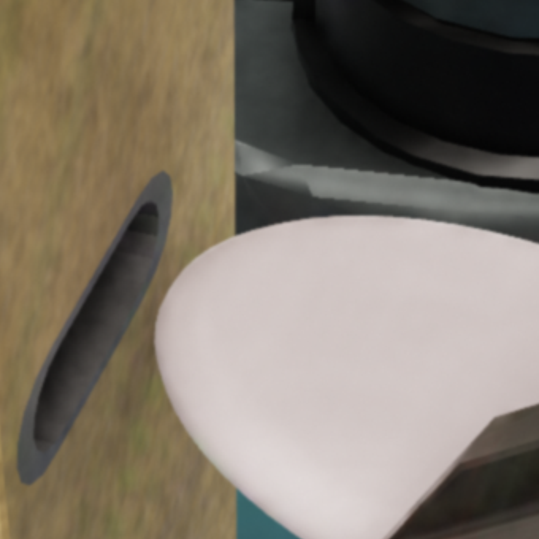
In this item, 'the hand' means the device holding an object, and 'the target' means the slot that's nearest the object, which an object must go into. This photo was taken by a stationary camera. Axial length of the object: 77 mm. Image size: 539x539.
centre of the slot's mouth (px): (98, 323)
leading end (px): (177, 279)
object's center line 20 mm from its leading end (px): (344, 353)
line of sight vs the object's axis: 70.5°
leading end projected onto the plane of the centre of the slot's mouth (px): (117, 267)
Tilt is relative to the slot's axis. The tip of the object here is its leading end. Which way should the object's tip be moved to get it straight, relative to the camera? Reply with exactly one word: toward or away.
toward
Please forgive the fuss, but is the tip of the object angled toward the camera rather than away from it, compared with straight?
No
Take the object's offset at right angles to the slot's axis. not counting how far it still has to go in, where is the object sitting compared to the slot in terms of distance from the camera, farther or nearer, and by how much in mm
farther, 2.4 mm
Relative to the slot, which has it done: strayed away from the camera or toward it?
away
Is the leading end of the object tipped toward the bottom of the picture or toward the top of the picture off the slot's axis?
up
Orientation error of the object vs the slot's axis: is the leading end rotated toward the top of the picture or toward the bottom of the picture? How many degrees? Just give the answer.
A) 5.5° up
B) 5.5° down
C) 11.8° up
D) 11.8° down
C
